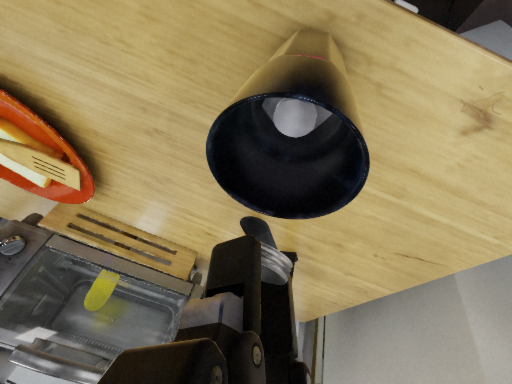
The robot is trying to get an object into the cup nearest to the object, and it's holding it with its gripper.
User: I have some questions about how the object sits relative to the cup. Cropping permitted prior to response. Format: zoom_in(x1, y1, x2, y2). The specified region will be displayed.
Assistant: zoom_in(170, 50, 440, 320)
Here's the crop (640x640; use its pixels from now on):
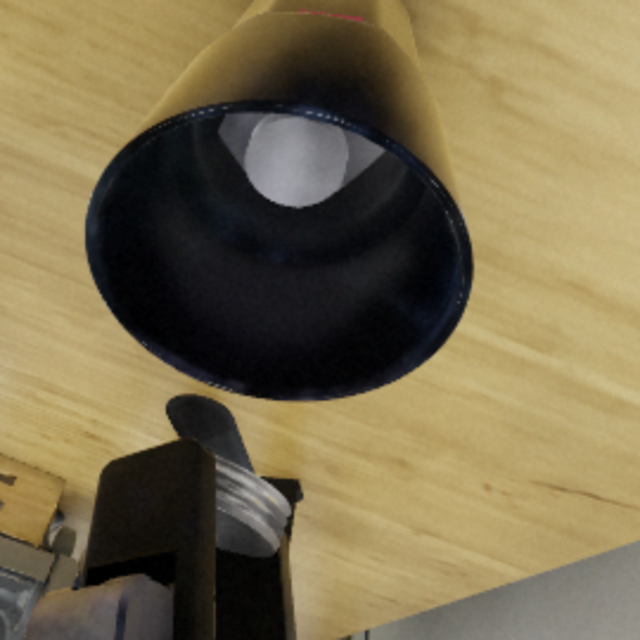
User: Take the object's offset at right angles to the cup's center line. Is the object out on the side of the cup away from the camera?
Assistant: Yes
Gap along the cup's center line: 30.7 mm
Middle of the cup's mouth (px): (263, 288)
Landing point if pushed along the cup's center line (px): (246, 368)
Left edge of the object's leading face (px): (152, 453)
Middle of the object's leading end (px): (219, 483)
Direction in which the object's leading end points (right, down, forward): [0.40, -0.77, 0.49]
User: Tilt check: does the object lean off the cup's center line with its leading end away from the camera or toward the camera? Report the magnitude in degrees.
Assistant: Toward, 9°
